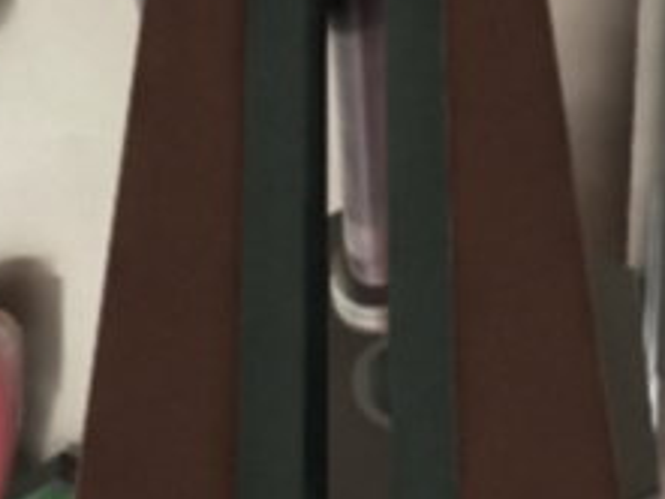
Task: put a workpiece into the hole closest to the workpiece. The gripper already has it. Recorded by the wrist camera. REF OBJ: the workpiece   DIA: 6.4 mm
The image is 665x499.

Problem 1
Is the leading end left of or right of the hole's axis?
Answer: left

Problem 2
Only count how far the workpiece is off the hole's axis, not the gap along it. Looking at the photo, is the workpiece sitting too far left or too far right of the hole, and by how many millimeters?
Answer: Too far left, 2.6 mm

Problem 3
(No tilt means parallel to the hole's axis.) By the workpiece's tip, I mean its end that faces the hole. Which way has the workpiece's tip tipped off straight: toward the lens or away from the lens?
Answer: Away from the lens, by 9.4°.

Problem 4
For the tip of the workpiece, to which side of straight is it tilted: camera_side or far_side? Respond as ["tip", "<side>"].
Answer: ["tip", "far_side"]

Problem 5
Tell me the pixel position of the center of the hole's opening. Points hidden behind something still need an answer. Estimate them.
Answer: (414, 380)

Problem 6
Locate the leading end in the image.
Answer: (376, 300)

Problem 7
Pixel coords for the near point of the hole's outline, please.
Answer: (416, 422)

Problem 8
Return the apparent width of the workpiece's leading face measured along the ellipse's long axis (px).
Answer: 87 px

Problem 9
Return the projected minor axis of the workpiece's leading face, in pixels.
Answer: 76 px

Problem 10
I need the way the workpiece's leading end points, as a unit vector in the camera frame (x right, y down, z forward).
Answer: [-0.01, 0.50, 0.86]

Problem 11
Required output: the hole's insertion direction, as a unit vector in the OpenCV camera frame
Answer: [-0.01, 0.64, 0.77]

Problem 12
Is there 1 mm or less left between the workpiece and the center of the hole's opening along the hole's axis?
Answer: no

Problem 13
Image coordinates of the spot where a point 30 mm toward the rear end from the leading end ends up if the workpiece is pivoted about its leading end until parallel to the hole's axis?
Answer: (363, 20)

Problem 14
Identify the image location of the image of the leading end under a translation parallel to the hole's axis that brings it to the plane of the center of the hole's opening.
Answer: (380, 382)
